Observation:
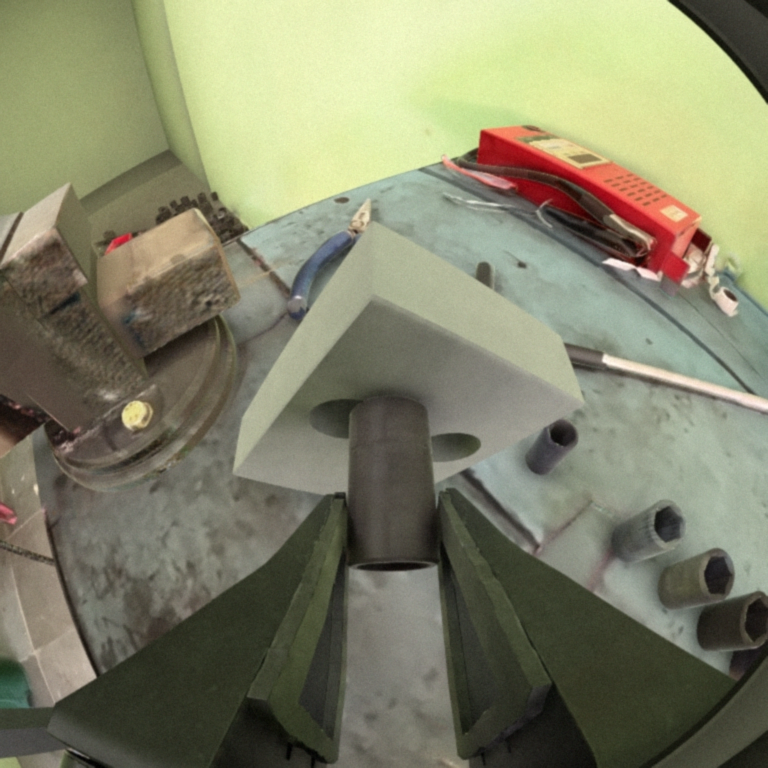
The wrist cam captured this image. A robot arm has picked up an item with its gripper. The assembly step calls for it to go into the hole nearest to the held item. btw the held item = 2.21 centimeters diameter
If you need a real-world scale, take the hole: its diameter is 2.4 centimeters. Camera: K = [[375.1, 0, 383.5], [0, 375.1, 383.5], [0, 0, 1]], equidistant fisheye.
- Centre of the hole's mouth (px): (348, 420)
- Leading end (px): (389, 414)
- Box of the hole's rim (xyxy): [307, 399, 388, 438]
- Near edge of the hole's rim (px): (346, 398)
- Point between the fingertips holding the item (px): (391, 509)
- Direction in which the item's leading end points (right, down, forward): [-0.02, -0.82, 0.58]
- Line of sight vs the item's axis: 60 deg
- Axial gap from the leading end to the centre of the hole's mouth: 1.2 mm
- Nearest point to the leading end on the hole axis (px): (348, 424)
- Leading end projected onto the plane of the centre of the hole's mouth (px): (388, 410)
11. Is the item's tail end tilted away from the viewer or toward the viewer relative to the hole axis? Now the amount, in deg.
0 deg
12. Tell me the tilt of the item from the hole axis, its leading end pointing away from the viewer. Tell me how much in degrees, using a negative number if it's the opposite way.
0
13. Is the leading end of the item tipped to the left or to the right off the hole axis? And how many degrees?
0 deg
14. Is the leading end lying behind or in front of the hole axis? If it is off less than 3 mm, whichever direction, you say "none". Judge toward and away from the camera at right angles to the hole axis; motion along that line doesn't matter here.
In front
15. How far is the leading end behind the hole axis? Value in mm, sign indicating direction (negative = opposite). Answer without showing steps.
-5.9
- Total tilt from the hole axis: 0 deg
